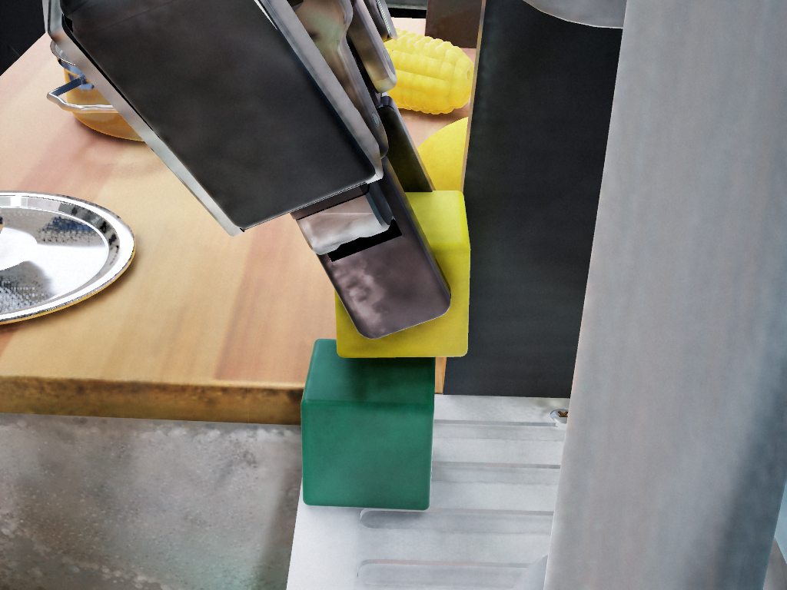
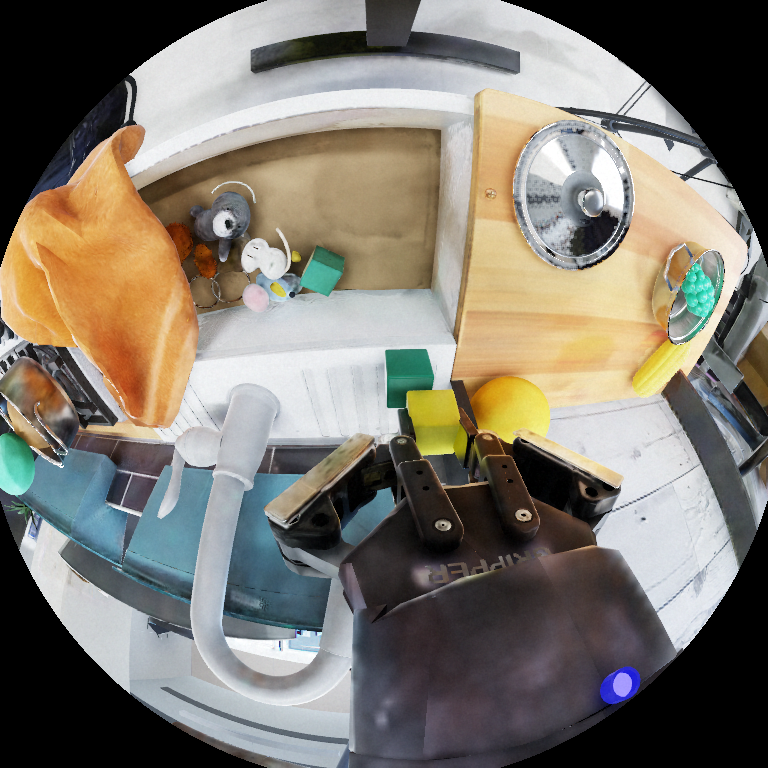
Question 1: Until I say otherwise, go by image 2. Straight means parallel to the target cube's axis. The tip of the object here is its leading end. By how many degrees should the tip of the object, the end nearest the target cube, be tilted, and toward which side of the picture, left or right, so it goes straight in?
1.7° to the left
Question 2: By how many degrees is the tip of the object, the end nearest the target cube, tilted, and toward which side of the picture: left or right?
1.7° to the right
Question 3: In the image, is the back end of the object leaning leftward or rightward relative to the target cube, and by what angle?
Leftward, 1.7°
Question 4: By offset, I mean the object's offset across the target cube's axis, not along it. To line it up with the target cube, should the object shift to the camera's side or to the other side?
the camera's side
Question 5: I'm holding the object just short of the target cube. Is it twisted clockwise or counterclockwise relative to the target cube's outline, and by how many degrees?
Counterclockwise, 2.3 degrees.
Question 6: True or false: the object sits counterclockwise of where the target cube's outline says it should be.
True.
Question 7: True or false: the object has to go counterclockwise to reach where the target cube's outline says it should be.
False.
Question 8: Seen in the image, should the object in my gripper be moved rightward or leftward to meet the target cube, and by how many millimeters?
Leftward, 10.4 mm
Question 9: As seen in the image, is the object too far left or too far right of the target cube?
Too far right
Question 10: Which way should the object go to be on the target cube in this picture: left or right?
left
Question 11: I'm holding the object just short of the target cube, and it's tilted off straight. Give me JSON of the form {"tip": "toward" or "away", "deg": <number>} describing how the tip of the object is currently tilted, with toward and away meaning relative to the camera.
{"tip": "away", "deg": 3.6}
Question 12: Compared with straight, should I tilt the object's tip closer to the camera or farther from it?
Closer to the camera.
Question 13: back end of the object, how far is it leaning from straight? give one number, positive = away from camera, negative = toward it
-3.6°
